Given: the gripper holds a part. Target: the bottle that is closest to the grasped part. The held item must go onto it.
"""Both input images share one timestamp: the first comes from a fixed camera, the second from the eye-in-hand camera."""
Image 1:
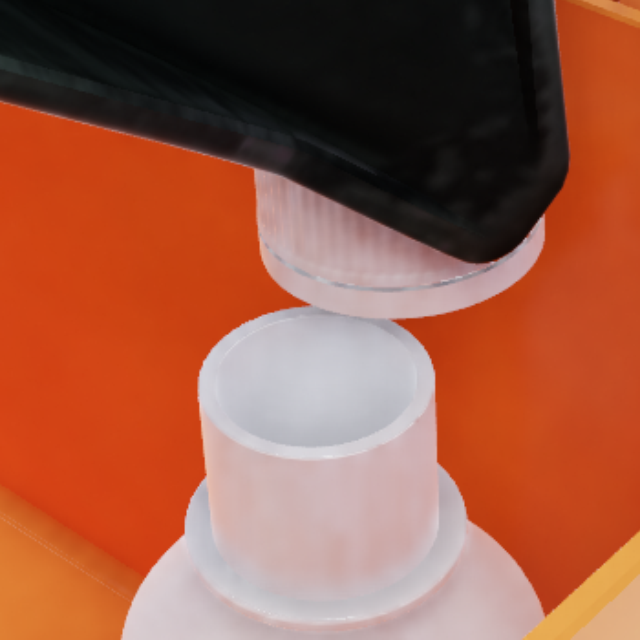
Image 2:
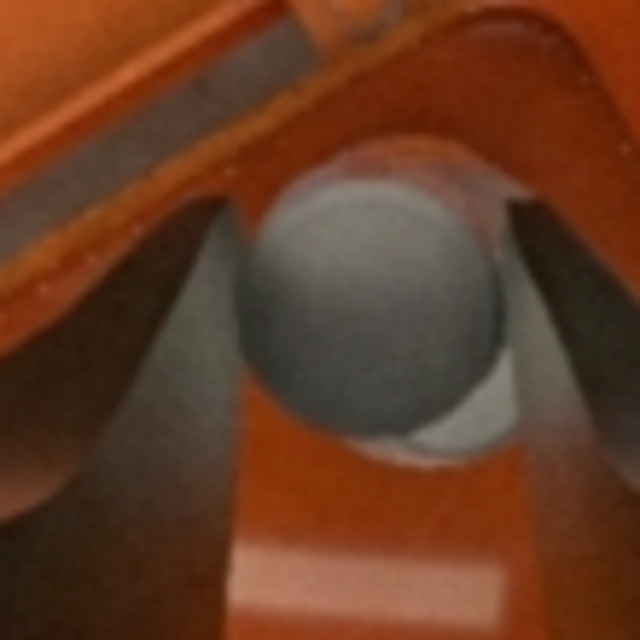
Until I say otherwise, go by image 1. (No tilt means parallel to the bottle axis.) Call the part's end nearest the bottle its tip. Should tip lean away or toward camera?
away

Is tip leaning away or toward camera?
toward

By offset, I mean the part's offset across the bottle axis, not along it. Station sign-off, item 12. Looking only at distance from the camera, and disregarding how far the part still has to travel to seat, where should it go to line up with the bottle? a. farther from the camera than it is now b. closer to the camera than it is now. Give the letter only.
b

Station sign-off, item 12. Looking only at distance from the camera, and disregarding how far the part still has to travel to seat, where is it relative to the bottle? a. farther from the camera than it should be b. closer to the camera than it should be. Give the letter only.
a

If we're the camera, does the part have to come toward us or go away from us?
toward us

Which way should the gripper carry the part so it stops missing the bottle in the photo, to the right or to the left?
It should carry it to the left.

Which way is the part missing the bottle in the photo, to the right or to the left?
It's missing it to the right.

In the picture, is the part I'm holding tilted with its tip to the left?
No

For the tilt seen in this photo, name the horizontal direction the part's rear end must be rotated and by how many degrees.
Right, 2°
